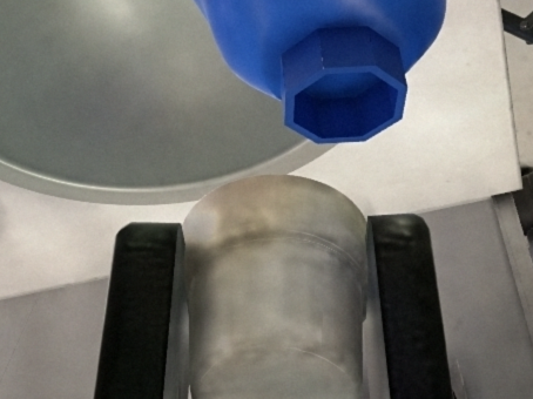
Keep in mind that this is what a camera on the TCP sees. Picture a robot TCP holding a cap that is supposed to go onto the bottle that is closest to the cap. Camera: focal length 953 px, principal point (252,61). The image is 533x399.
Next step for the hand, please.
Tilt the cap's tail end 3° right and 14° to the far side, pivoting on its leading end. Move the cap 12.3 mm right and 7.0 mm to the far side. Then slide it straight on.

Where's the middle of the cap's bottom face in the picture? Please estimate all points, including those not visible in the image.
(274,241)

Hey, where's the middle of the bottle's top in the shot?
(345,107)

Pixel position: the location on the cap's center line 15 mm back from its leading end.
(274,335)

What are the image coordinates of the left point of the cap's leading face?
(180,249)

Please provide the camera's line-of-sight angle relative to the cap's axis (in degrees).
46°

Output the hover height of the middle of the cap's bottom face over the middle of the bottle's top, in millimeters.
25.7 mm

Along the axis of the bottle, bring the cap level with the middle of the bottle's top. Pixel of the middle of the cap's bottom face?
(260,89)

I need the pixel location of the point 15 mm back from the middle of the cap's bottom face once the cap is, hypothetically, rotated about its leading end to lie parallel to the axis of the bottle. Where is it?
(285,350)

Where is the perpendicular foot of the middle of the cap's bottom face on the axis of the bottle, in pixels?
(370,256)
